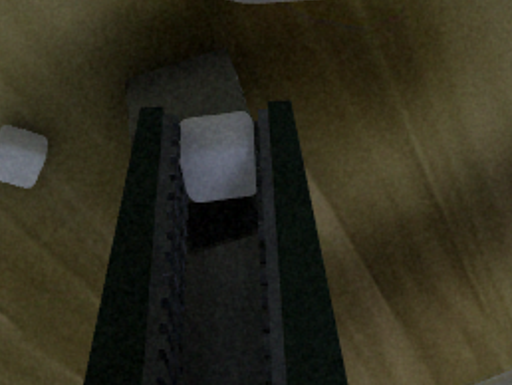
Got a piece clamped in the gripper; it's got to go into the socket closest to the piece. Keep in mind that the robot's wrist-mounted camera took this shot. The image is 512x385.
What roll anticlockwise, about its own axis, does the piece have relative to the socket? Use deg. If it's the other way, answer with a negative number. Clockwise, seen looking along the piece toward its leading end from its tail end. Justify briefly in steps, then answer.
Across its leading end, its midline runs from (188, 186) to (258, 176)
Matched to the socket, that would run from (189, 189) to (258, 174)
So it's rolled about 5° clockwise
So: -5

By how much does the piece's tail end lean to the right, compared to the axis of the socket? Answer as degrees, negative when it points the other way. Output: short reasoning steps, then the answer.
Leading end at (223, 181)
10 mm back along its center line: (218, 151)
If it were straight, that would be at (211, 149)
The difference has a component of 5.3 px to the right
At about 4.72 px/mm, that's 5.3 / 4.72 = 1.1 mm
Its tail end leans asin(1.1 / 10) = 6° that way, so its leading end points to the left
So: 6

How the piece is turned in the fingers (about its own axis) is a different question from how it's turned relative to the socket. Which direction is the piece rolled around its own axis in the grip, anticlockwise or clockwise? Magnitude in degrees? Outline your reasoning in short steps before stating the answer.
Across its leading end, its midline runs from (188, 186) to (258, 176)
Square in the fingers, that would run from (188, 184) to (259, 179)
So it's rolled about 6° anticlockwise
So: Anticlockwise, 6°

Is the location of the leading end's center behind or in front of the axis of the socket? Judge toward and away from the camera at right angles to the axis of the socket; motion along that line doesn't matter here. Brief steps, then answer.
Leading end at (223, 181), socket at (218, 217)
Gap along the axis ≈ 12.6 mm
Pushed straight in, it lands at (237, 219)
Its miss has a component of 8.8 px toward the viewer
Scale that way ≈ 3.05 px/mm
Offset = 8.8 / 3.05 = 2.9 mm
So: In front

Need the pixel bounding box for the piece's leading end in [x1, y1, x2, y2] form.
[188, 158, 260, 206]

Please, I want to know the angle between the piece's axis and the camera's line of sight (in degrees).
40°

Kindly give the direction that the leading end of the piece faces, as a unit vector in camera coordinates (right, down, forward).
[0.12, 0.69, 0.71]
